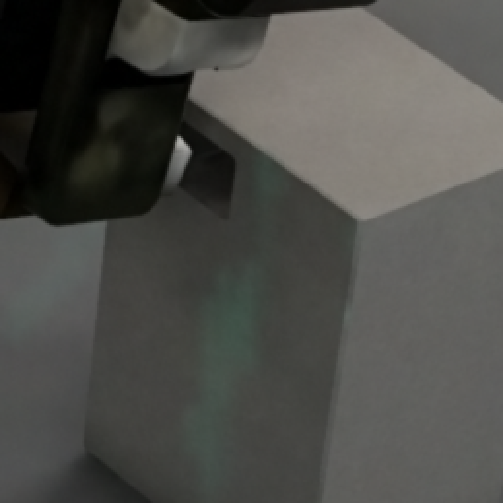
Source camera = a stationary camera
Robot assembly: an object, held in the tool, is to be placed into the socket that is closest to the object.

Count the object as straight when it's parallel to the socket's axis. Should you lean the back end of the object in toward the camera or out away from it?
away
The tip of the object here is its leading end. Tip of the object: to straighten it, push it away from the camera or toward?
Toward
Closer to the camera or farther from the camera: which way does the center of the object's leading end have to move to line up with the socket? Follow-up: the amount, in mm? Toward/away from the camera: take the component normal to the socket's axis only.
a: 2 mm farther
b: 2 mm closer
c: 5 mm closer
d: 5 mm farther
b
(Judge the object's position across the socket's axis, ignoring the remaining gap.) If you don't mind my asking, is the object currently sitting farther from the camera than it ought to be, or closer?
farther
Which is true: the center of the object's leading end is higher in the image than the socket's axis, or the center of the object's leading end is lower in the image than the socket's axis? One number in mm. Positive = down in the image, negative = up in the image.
-5
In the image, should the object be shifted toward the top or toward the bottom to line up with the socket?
Toward the bottom
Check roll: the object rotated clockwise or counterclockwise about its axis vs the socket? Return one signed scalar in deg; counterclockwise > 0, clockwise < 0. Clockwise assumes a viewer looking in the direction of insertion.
-10
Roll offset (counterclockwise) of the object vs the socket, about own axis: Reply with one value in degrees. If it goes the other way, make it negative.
-10
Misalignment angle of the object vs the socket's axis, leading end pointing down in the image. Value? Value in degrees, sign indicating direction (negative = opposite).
9
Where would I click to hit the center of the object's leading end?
(156, 146)
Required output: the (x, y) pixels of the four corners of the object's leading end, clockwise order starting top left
(141, 94), (193, 151), (171, 198), (120, 142)
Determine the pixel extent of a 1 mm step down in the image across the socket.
6.9
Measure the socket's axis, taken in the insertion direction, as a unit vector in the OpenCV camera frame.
[0.69, -0.29, 0.66]
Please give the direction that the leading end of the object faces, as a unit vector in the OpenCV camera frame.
[0.66, -0.12, 0.74]
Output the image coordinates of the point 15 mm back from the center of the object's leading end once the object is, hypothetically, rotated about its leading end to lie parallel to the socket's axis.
(73, 174)
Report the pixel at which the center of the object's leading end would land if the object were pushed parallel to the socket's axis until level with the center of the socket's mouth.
(181, 137)
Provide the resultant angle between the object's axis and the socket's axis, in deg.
11
